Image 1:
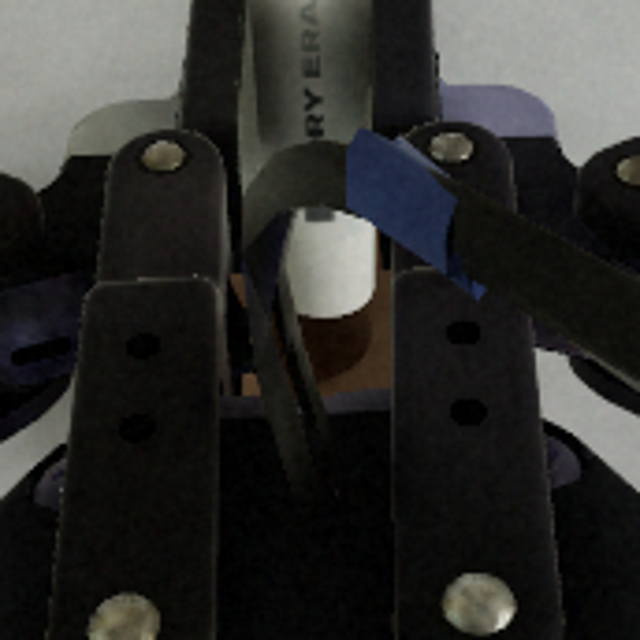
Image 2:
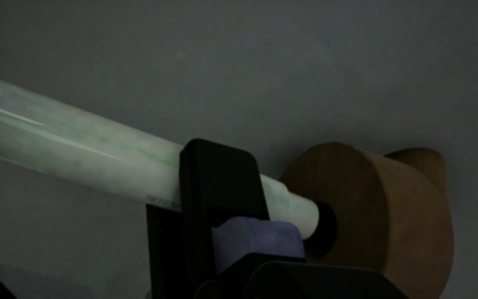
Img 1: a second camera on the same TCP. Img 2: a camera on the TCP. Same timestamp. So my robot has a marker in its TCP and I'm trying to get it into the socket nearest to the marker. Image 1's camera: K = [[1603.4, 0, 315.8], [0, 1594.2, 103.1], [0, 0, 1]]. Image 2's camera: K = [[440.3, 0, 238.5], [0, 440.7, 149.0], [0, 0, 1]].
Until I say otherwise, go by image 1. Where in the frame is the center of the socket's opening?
(300, 333)
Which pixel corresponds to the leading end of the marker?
(326, 293)
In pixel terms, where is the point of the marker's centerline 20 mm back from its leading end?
(319, 168)
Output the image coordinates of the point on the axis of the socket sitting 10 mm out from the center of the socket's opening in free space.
(296, 279)
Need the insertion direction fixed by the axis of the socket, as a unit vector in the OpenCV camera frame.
[0.05, 0.82, 0.56]
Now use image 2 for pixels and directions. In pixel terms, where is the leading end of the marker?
(306, 220)
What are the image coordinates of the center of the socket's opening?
(315, 229)
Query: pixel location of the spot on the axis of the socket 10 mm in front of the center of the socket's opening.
(292, 225)
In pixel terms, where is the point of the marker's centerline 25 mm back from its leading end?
(242, 199)
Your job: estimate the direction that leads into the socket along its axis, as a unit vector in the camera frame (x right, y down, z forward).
[0.83, 0.24, 0.51]
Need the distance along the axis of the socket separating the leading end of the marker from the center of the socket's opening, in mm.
7 mm
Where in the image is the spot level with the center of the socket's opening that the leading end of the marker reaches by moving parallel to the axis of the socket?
(322, 223)
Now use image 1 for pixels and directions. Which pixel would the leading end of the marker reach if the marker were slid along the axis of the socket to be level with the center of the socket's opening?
(328, 330)
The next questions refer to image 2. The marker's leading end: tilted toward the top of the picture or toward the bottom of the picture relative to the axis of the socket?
Down
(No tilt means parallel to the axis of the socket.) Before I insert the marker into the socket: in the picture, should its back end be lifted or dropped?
Dropped
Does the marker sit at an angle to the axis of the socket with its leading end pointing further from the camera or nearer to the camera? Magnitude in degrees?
Nearer, 3.5 deg
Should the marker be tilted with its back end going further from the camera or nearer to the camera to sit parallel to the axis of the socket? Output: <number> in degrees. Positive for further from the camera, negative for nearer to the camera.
-3.5
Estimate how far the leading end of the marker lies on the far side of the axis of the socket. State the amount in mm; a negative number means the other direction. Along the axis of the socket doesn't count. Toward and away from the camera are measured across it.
-3
